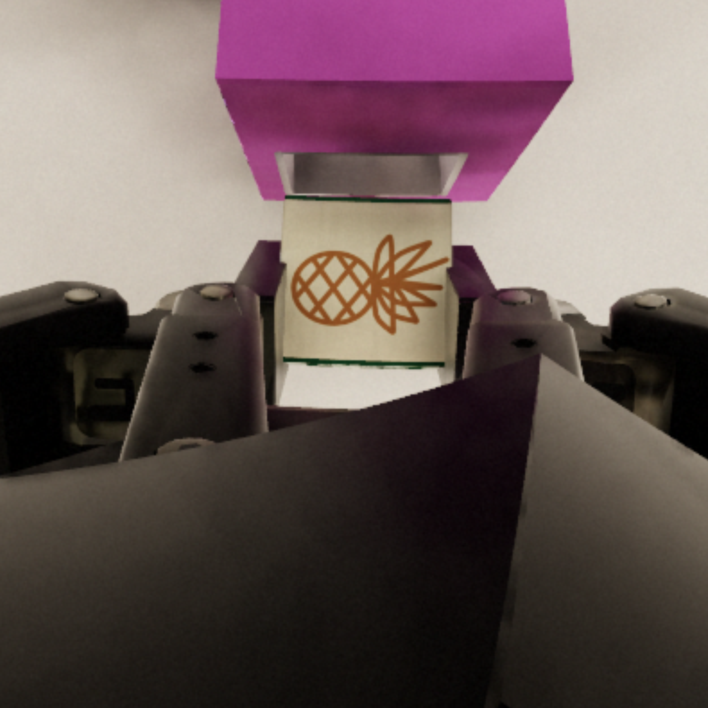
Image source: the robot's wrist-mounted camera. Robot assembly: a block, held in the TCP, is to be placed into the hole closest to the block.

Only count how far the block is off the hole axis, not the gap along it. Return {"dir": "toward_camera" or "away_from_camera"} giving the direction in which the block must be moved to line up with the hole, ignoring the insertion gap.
{"dir": "away_from_camera"}
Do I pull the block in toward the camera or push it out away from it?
Push it out away from the camera, 12 mm.
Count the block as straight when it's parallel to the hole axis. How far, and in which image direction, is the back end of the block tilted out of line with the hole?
2° to the left
